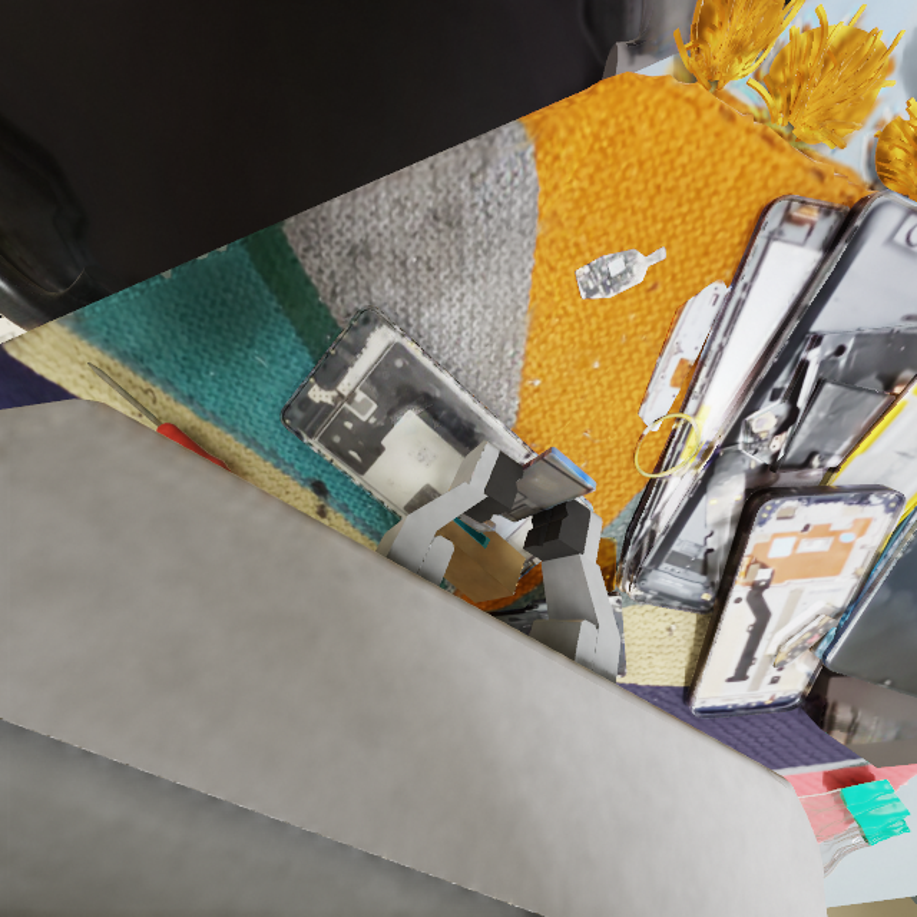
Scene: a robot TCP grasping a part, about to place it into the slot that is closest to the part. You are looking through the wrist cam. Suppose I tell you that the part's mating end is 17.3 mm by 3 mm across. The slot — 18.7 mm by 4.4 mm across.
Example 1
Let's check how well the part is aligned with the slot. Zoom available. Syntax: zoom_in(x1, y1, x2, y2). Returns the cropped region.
zoom_in(410, 380, 630, 600)
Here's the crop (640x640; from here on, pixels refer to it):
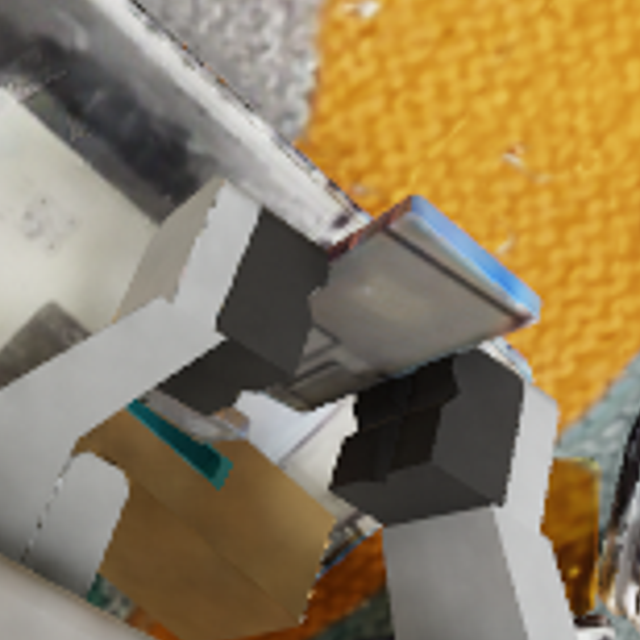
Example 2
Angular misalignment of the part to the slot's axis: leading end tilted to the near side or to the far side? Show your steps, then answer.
If it were straight, the part would be seen about 40° from end-on
It's seen about 31° from end-on
Its rear end leans 40 - 31 = 9° to the near side, so its leading end points to the far side
So: Far side
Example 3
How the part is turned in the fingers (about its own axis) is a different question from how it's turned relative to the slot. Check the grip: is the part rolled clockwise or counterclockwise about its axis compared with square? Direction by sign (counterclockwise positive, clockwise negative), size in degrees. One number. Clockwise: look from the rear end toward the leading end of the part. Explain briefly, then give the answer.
Across its leading end, its midline runs from [126, 388] to [205, 437]
Square in the fingers, that would run from [126, 388] to [206, 437]
So it's rolled about 1° clockwise
So: -1
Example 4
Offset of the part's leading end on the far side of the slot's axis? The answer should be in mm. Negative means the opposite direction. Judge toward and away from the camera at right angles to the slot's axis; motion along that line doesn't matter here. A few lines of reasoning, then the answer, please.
Leading end at [166, 413], slot at [174, 431]
Gap along the axis ≈ 4.5 mm
Pushed straight in, it lands at [149, 421]
Its miss has a component of 18.2 px to the near side
Scale that way ≈ 5.08 px/mm
Offset = 18.2 / 5.08 = 3.6 mm
So: -3.6
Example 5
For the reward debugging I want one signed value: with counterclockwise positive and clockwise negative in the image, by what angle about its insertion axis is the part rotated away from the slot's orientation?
7°
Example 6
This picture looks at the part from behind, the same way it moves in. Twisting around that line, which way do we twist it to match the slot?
Clockwise.
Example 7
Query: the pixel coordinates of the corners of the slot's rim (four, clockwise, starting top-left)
[135, 382], [222, 458], [212, 481], [123, 403]
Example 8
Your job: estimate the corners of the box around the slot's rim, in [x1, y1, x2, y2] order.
[123, 382, 222, 481]
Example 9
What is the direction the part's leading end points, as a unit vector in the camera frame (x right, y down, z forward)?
[-0.44, 0.37, 0.82]
